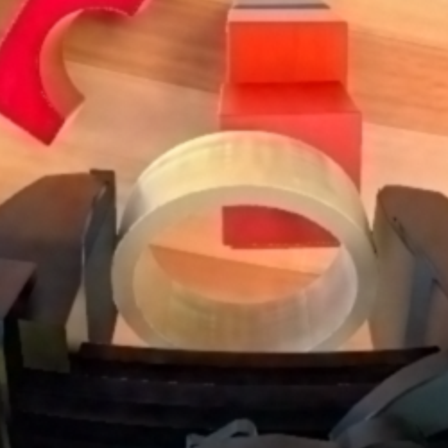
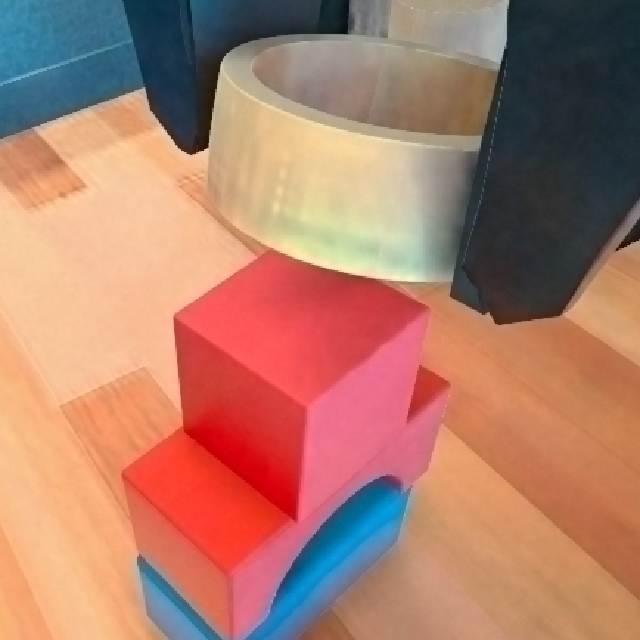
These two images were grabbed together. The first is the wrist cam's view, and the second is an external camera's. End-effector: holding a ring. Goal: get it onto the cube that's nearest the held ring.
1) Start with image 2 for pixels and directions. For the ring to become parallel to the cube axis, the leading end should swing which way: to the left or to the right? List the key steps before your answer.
Leading end at x=363, y=200
10 mm back along its center line: x=384, y=122
If it were straight, that would be at x=371, y=128
The difference has a component of 13.4 px to the right
At about 8.75 px/mm, that's 13.4 / 8.75 = 1.5 mm
Its tail end leans asin(1.5 / 10) = 9° that way, so its leading end points to the left
Answer: right
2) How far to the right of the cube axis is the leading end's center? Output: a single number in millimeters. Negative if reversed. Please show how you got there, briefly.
Leading end at x=363, y=200, cube at x=298, y=309
Gap along the axis ≈ 24.8 mm
Pushed straight on, it lands at x=348, y=339
Its miss has a component of 51.5 px to the right
Scale that way ≈ 6.59 px/mm
Offset = 51.5 / 6.59 = 7.8 mm
Answer: 7.8
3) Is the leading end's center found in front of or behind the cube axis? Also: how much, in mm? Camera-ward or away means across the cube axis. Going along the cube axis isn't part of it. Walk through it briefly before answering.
Image 2: leading end at x=363, y=200, cube at x=298, y=309
Image 1: leading end at x=244, y=233, cube at x=291, y=182
Let g be the gap along the axis, d the offset away from image 2's camera, and s the offset to the right in image 2
s ≈ 7.8 mm
In image 2 it looks 14.1 mm out along the axis: 0.74 g + 0.67 d - 0.03 s = 14.1
In image 1 it looks 6.7 mm out along the axis: 0.36 g + 0.84 d + 0.4 s = 6.7
Solving: g = 25.3 mm, d = -6.6 mm
Answer: 6.6 mm in front
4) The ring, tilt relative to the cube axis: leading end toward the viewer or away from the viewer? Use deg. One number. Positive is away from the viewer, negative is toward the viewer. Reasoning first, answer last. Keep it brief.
If it were straight, the ring would be seen about 56° from end-on
It's seen about 67° from end-on
Its tail end leans 67 - 56 = 11° away from the viewer, so its leading end points toward the viewer
Answer: -11
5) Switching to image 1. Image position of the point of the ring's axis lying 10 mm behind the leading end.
x=245, y=272
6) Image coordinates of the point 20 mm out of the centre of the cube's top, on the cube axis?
x=300, y=221
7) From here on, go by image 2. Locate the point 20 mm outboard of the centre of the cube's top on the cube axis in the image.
x=303, y=202
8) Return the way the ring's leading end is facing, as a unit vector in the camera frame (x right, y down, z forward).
[-0.07, 0.78, 0.62]
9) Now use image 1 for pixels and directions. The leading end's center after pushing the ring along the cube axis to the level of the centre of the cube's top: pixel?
x=242, y=183
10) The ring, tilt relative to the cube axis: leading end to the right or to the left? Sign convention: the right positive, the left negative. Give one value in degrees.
2
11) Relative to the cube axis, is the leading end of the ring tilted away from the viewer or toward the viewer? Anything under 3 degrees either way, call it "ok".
toward
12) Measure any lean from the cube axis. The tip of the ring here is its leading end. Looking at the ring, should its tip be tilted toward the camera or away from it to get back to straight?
away
